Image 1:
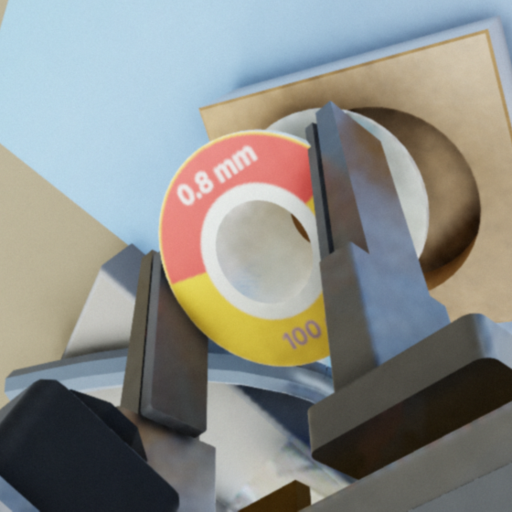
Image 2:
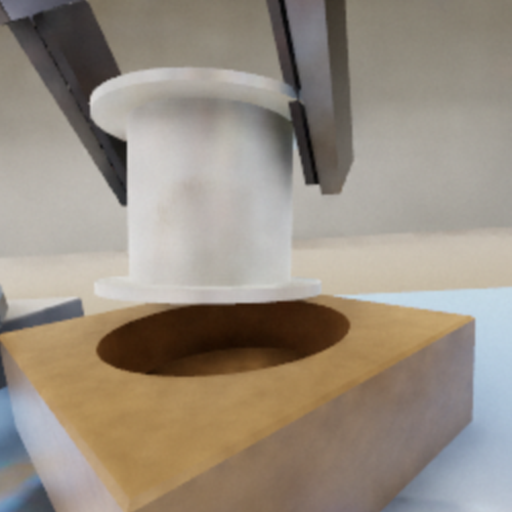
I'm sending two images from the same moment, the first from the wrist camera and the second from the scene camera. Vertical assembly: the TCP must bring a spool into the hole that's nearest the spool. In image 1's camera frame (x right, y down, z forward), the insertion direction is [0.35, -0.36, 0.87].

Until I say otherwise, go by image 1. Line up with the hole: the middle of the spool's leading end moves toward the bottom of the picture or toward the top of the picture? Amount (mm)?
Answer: 0 mm
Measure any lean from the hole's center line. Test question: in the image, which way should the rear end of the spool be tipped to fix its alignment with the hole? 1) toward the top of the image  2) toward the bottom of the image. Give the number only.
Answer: 2
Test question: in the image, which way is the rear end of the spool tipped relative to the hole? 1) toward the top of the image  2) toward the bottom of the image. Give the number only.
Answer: 1
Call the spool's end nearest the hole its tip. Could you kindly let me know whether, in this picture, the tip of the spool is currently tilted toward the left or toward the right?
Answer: The tip is tilted toward the right.
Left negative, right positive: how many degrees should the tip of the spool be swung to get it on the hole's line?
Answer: -3°
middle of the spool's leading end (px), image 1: [329, 209]
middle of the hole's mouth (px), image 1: [376, 206]
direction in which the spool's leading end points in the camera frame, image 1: [0.40, -0.24, 0.88]
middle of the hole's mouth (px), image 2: [227, 326]
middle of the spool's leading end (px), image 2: [212, 289]
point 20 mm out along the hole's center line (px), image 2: [218, 230]
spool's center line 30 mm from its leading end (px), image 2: [212, 157]
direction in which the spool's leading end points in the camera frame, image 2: [-0.01, 1.00, 0.08]
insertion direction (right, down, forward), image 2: [0.07, 0.98, 0.18]
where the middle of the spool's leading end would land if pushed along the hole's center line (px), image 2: [214, 315]
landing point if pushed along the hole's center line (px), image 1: [336, 200]
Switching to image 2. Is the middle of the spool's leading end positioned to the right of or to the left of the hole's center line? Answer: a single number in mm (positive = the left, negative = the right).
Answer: 2
